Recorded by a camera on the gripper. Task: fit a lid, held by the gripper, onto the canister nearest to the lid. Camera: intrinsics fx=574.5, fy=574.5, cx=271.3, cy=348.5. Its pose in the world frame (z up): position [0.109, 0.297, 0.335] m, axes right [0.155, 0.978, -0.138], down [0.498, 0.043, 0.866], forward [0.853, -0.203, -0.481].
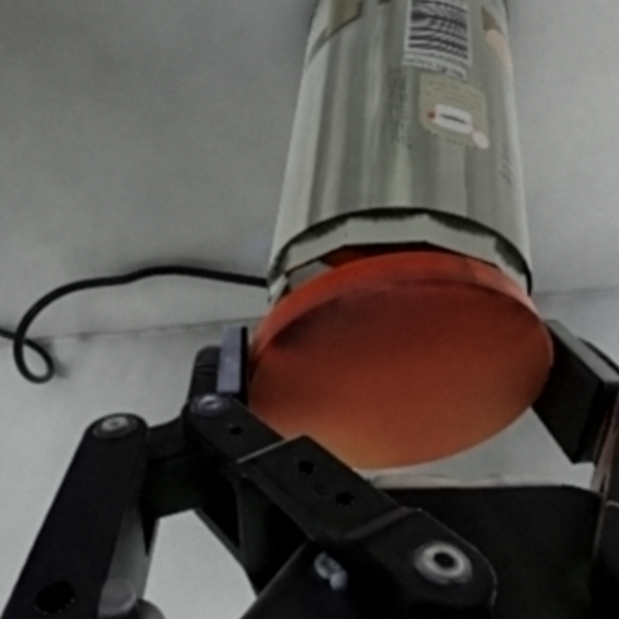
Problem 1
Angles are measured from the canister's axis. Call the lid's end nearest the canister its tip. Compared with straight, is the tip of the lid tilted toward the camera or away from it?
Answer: The tip is tilted 11° away from the camera.

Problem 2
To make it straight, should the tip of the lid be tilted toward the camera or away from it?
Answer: The tip should be tilted 11° toward the camera.

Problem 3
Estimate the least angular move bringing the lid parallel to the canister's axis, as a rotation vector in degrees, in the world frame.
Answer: [12, 11, 0]

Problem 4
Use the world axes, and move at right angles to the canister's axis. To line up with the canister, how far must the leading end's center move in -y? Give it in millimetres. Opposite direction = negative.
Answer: 0

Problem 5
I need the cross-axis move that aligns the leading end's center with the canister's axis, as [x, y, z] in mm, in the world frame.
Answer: [0.5, 0.3, 0.0]

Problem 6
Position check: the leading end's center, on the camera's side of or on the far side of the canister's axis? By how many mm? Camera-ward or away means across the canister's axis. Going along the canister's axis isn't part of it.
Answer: camera's side, 1 mm

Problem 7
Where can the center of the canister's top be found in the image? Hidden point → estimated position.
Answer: (391, 322)

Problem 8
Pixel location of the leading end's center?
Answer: (389, 363)

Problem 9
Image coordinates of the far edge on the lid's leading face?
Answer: (390, 439)

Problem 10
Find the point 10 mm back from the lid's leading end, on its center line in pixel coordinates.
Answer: (395, 393)

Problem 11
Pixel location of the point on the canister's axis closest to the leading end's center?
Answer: (390, 364)

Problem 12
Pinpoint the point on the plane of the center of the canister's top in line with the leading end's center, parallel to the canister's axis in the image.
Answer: (390, 321)

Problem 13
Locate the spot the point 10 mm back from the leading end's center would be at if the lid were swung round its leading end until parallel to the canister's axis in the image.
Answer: (387, 397)
